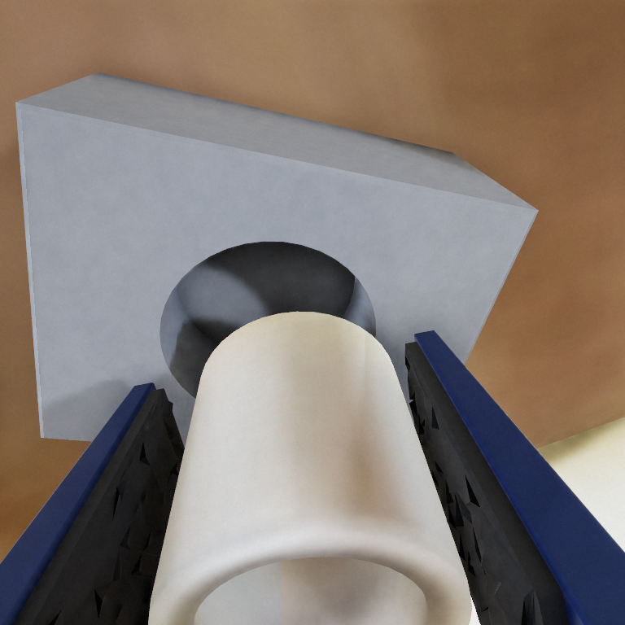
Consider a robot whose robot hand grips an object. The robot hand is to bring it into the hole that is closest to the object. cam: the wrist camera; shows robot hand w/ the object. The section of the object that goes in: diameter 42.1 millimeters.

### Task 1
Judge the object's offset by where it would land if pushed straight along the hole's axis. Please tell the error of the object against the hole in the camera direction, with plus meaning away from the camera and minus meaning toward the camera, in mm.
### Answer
+14 mm
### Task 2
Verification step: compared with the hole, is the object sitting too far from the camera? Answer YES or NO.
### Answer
YES
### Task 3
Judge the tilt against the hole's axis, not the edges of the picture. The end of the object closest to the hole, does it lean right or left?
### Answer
It leans right.
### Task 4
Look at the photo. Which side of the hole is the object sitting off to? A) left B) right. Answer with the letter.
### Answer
B
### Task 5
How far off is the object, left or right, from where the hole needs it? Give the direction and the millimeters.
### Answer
5 mm right
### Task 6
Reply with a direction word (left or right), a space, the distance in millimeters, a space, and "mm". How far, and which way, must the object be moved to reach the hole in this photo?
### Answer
left 5 mm
